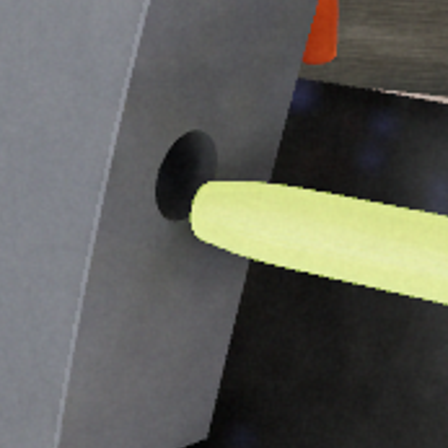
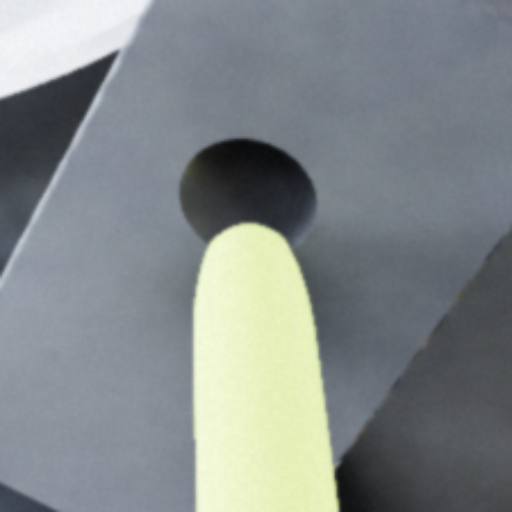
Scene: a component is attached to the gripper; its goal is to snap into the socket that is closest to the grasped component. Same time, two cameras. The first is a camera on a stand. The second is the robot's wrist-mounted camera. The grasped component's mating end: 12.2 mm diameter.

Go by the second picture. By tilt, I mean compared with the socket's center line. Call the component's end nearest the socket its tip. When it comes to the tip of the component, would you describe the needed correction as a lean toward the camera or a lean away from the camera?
Toward
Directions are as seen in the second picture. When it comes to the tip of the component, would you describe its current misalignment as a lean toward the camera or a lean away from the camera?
Away
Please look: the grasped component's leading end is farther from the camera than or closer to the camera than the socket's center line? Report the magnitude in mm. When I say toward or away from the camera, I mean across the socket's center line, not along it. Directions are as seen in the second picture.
farther, 5.2 mm
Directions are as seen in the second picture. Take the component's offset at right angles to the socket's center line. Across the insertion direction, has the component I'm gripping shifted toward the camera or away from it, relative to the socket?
It has shifted away from the camera.
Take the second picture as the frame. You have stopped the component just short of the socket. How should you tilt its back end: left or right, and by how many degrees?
Left, 11.8°
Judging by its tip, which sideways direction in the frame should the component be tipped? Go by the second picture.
Right
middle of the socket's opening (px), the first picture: x=187, y=176
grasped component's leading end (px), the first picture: x=201, y=208
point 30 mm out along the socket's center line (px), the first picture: x=353, y=238
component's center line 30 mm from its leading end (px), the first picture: x=386, y=247
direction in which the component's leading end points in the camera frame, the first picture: [-0.95, -0.22, 0.22]
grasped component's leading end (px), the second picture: x=248, y=256
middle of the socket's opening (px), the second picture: x=248, y=200
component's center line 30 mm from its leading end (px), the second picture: x=261, y=429
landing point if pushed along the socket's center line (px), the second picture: x=251, y=245
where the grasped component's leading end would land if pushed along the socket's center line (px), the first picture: x=191, y=204
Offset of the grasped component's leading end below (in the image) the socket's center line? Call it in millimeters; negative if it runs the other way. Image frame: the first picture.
+3.9
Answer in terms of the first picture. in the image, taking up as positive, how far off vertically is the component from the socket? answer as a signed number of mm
-3.9 mm
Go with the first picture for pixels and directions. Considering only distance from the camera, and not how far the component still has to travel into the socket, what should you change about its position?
Move it closer to the camera
